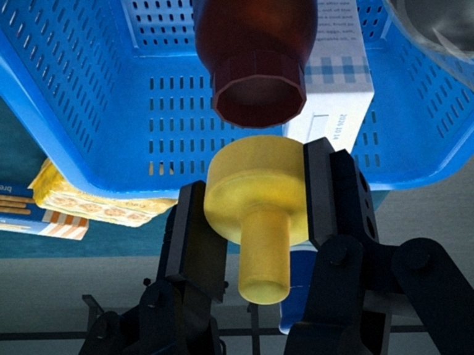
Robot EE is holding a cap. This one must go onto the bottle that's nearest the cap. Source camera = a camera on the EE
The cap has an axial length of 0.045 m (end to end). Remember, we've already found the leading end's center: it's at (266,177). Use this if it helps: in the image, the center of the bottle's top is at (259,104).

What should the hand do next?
Tilt the cap's back end 4 degrees to the right and 16 degrees further from the camera, pivoting on its leading end. Shift the cap 1.4 mm nearer to the camera. Then guide it straight on.
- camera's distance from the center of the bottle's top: 18.4 cm
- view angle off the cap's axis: 48 degrees
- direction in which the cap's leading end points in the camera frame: [0.06, -0.74, 0.67]
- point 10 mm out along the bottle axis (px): (260,127)
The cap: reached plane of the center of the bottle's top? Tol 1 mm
no
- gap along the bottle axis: 29.6 mm
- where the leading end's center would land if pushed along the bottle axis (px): (262,106)
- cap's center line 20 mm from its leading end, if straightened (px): (270,232)
